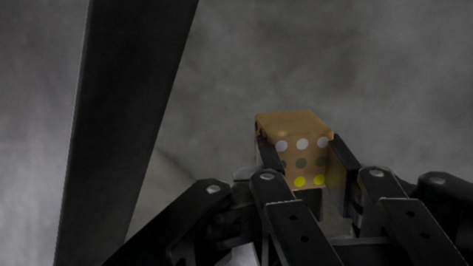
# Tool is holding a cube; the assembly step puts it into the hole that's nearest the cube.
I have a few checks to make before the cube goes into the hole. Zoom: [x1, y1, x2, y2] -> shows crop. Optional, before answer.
[180, 80, 360, 260]
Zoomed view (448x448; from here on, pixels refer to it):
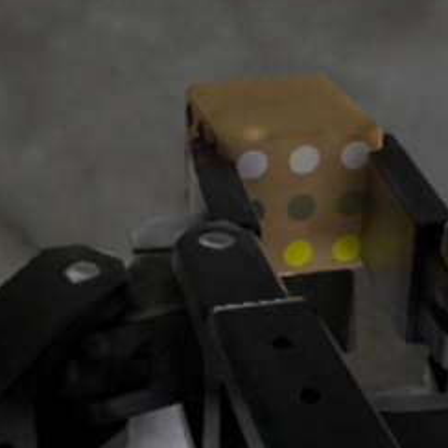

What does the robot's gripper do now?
Roll the cube 22 degrees clockwise, as seen from its tail end. Move the cube 1.8 mm to the right and 2.3 mm further from the camera. Then guide it straight in.

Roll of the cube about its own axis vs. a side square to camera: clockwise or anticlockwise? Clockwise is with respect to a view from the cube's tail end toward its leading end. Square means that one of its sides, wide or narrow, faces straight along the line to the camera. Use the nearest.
Anticlockwise

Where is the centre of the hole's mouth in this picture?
(277, 300)

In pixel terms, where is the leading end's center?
(271, 238)

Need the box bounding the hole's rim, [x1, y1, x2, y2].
[190, 256, 357, 354]

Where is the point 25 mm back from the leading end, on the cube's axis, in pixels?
(277, 122)

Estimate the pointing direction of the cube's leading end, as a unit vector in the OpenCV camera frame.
[0.01, 0.92, 0.40]

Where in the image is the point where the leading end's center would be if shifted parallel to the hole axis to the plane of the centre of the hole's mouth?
(267, 306)
